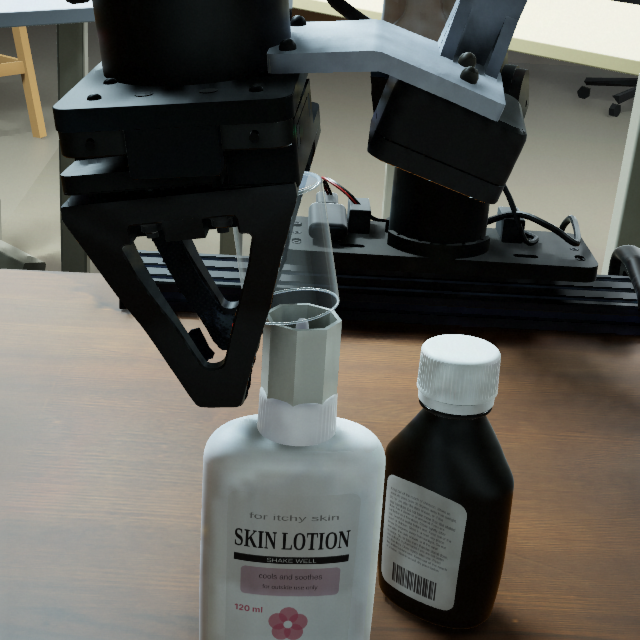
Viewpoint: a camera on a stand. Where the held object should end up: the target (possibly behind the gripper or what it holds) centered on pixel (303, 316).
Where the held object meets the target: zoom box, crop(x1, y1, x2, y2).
crop(240, 190, 410, 360)
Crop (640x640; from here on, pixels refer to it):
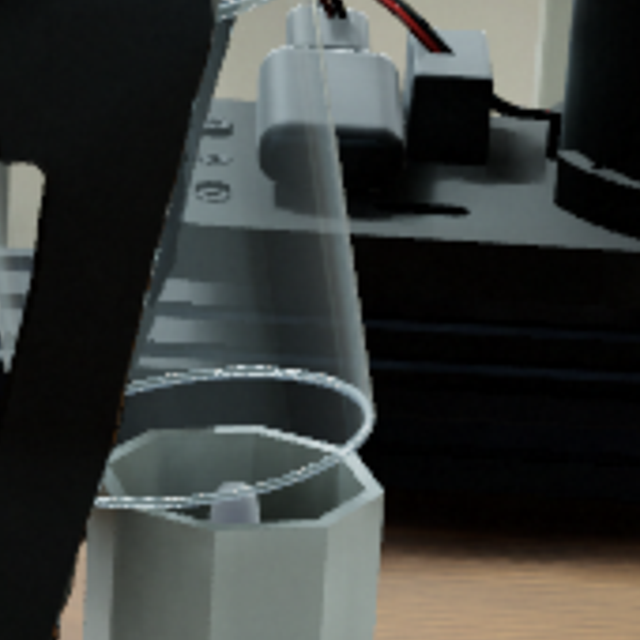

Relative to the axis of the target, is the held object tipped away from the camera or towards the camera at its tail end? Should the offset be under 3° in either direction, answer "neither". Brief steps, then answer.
If it were straight, the held object would be seen about 69° from end-on
It's seen about 69° from end-on
Its tail end leans 69 - 69 = 0°
Answer: neither

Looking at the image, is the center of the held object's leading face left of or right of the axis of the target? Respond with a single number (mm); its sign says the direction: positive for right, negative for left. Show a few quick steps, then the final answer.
Bottom at (197, 439), target at (237, 476)
Gap along the axis ≈ 3.5 mm
Pushed straight on, it lands at (195, 476)
Its miss has a component of 42.1 px left
Scale that way ≈ 11.52 px/mm
Offset = 42.1 / 11.52 = 3.7 mm
Answer: -3.7

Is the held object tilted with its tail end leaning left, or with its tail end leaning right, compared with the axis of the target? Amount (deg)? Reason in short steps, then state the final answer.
Bottom at (197, 439)
10 mm back along its center line: (181, 331)
If it were straight, that would be at (202, 330)
The difference has a component of 21.1 px left
At about 11.67 px/mm, that's 21.1 / 11.67 = 1.8 mm
Its tail end leans asin(1.8 / 10) = 10° that way, so its bottom points right
Answer: 10° left

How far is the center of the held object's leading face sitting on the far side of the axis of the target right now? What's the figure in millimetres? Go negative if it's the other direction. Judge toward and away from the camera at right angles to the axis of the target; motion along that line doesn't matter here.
-0.5
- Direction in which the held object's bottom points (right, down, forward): [0.12, 0.92, 0.37]
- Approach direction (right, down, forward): [-0.06, 0.93, 0.37]
